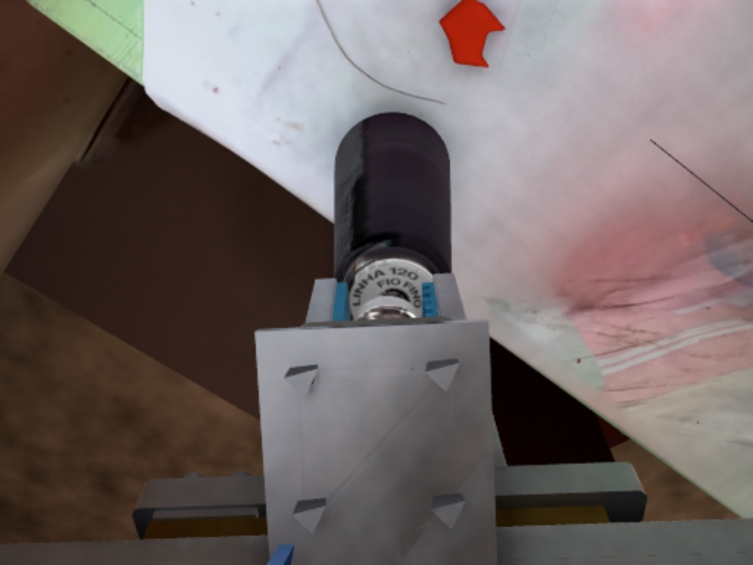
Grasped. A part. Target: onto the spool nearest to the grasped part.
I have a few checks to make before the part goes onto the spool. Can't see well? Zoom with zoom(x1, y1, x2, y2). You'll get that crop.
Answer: zoom(280, 180, 510, 410)
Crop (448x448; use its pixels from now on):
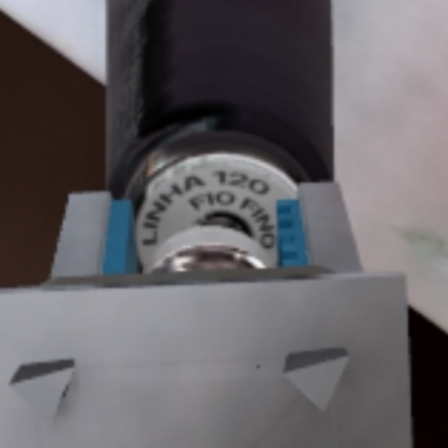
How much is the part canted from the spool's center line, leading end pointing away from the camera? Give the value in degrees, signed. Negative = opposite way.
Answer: 13
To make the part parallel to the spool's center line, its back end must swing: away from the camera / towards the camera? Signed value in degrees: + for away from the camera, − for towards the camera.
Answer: 13
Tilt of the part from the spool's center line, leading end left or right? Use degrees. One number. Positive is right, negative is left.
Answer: 1
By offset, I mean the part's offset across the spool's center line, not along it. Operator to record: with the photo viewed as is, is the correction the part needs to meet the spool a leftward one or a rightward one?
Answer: Rightward
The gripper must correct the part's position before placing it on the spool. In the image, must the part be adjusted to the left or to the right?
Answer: To the right
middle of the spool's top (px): (220, 238)
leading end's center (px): (210, 290)
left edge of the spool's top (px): (119, 240)
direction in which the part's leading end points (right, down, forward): [0.02, -0.32, 0.95]
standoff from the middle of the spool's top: 13 mm
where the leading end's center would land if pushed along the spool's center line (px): (210, 241)
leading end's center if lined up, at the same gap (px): (221, 288)
